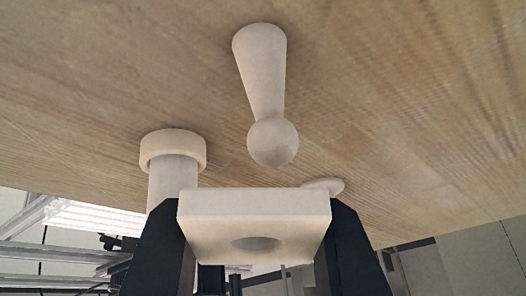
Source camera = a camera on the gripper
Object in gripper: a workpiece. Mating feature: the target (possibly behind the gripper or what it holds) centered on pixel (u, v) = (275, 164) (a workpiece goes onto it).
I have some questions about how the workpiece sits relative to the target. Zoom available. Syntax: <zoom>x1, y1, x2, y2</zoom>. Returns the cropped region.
<zoom>130, 46, 380, 296</zoom>
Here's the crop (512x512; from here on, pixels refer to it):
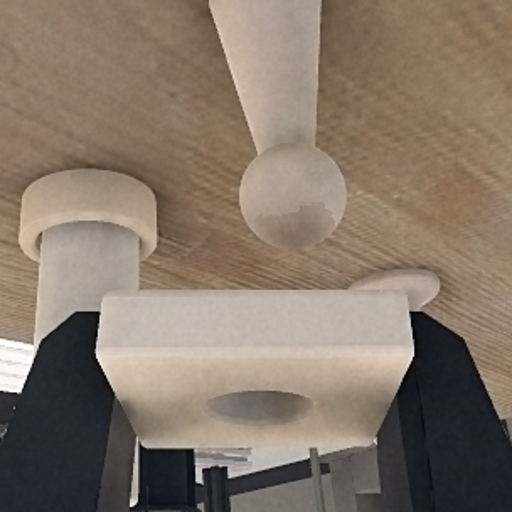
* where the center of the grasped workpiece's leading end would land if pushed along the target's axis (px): (247, 248)
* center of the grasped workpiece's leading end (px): (256, 349)
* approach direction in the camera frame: [-0.11, -0.87, 0.48]
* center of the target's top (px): (299, 242)
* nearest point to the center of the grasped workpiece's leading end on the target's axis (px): (312, 342)
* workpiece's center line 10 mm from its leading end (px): (257, 408)
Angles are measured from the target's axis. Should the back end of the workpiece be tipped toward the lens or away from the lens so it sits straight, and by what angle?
Away from the lens, 5°
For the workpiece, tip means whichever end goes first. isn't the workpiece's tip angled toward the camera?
no
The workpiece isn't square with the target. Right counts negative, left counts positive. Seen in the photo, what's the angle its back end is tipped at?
5°
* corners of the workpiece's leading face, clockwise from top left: (101, 286), (409, 284), (368, 393), (146, 396)
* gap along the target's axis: 19 mm
